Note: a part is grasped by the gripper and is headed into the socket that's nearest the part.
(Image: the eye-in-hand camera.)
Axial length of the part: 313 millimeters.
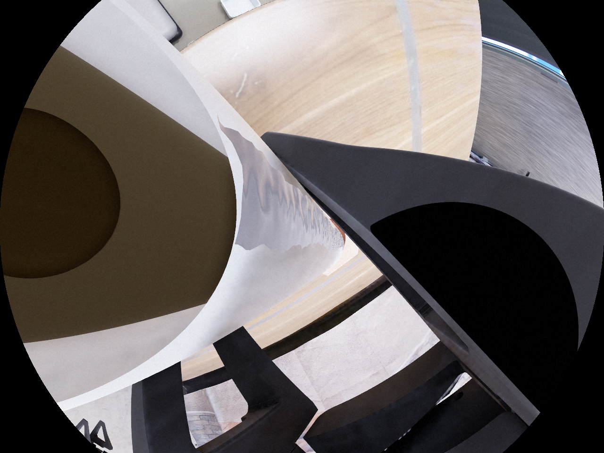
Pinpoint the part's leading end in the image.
x=319, y=245

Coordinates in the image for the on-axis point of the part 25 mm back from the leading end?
x=314, y=244

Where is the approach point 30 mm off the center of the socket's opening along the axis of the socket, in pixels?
x=316, y=241

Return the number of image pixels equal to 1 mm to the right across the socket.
0.9

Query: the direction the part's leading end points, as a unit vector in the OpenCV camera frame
[0.25, 0.11, 0.96]

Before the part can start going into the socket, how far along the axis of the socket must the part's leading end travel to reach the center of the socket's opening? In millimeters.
Hard to tell from nearly end-on: roughly 24 to 47 mm. A side view would settle it.

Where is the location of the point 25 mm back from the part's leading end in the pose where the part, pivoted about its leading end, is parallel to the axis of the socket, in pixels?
x=313, y=248

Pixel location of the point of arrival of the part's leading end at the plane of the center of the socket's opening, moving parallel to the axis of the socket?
x=324, y=243

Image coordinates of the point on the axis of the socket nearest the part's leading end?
x=317, y=241

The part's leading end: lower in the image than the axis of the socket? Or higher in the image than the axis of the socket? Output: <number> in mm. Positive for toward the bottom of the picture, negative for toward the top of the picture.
4.1

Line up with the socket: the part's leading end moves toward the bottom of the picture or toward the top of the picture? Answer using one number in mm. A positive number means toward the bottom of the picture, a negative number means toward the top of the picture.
-4.1

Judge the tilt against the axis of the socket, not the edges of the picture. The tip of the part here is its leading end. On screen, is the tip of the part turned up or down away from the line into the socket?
down

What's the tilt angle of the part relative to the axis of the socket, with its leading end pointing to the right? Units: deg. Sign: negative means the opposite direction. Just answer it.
-2
